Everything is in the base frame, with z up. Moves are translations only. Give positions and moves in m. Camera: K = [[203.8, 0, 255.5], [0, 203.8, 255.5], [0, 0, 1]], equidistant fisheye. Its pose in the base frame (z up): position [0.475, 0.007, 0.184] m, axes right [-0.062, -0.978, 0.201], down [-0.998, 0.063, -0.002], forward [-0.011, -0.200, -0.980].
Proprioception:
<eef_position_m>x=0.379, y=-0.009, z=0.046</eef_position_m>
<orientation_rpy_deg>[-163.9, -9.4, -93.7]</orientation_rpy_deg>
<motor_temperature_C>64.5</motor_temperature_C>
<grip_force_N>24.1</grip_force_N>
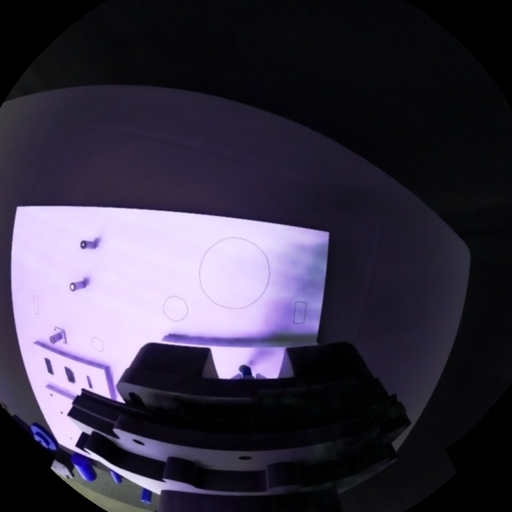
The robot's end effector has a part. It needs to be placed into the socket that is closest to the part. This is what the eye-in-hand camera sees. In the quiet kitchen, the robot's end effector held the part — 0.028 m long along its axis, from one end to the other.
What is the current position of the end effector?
x=0.379, y=-0.009, z=0.046
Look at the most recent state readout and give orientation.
[-163.9, -9.4, -93.7]
